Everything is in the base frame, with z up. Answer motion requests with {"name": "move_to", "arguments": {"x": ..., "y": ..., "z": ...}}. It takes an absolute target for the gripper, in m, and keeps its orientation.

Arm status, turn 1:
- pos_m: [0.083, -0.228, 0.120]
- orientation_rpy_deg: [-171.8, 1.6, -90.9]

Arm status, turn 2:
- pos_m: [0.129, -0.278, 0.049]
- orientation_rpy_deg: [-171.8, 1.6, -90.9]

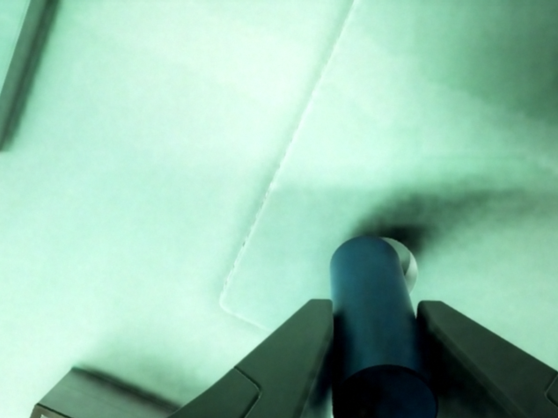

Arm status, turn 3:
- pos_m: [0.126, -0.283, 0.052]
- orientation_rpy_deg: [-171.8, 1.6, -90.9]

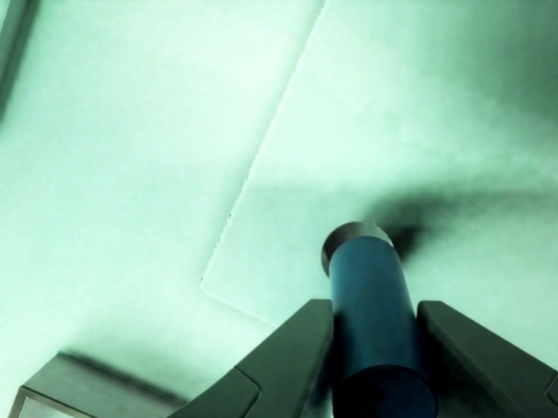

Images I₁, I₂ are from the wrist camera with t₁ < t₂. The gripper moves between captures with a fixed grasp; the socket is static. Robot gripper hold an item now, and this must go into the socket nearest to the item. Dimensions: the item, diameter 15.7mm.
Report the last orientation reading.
[-171.8, 1.6, -90.9]
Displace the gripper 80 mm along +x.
{"name": "move_to", "arguments": {"x": 0.206, "y": -0.283, "z": 0.052}}
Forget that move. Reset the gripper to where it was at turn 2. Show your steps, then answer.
Now at [0.126, -0.283, 0.052]
Move by [0.003, 0.005, -0.003]
x: 0.126 + 0.003 = 0.129
y: -0.283 + 0.005 = -0.278
z: 0.052 - 0.003 = 0.049
So: {"name": "move_to", "arguments": {"x": 0.129, "y": -0.278, "z": 0.049}}
